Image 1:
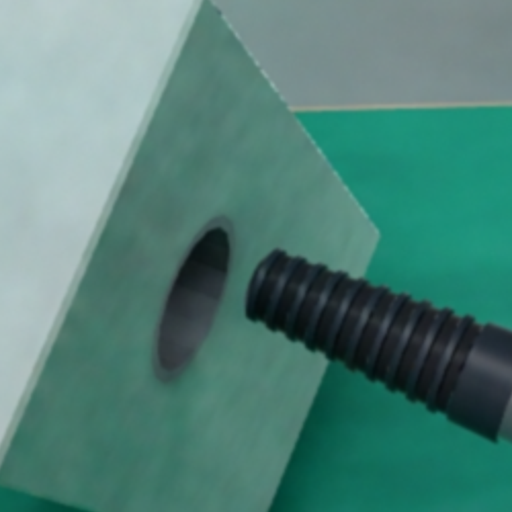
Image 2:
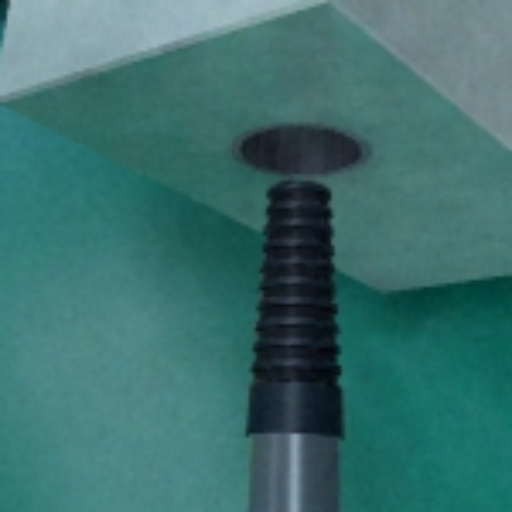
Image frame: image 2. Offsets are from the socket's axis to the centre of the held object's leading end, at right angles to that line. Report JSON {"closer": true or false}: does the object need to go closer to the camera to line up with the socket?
{"closer": false}
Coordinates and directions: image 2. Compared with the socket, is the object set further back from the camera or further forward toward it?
Further forward
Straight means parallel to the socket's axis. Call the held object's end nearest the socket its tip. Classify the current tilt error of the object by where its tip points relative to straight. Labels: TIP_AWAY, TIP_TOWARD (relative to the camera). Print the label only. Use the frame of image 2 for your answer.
TIP_TOWARD
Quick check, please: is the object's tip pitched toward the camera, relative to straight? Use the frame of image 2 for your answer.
Yes
